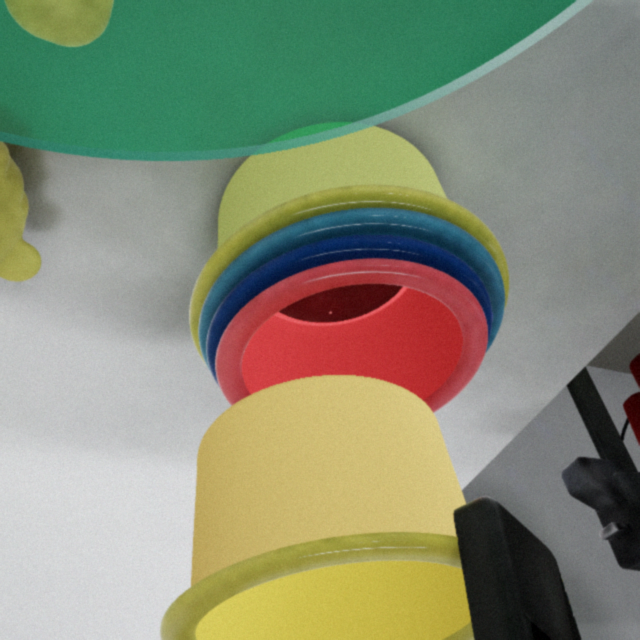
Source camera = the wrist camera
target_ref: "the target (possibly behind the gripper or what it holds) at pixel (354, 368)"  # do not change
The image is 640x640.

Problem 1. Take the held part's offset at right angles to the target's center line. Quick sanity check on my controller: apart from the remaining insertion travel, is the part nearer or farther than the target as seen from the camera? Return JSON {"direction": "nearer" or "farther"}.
{"direction": "nearer"}

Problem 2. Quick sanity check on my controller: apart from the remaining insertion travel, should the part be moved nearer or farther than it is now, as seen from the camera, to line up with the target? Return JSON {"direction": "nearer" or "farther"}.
{"direction": "farther"}

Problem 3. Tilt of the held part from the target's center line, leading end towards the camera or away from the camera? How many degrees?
Away, 1°

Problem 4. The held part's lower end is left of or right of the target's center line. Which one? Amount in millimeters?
Left, 11.4 mm

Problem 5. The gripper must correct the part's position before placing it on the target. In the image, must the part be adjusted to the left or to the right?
To the right
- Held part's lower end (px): [318, 443]
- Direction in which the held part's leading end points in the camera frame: [-0.12, -0.71, 0.69]
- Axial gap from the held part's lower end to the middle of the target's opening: 23.1 mm
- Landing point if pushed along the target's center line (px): [307, 364]
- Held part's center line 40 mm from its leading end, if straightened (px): [344, 629]
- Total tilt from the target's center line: 1°
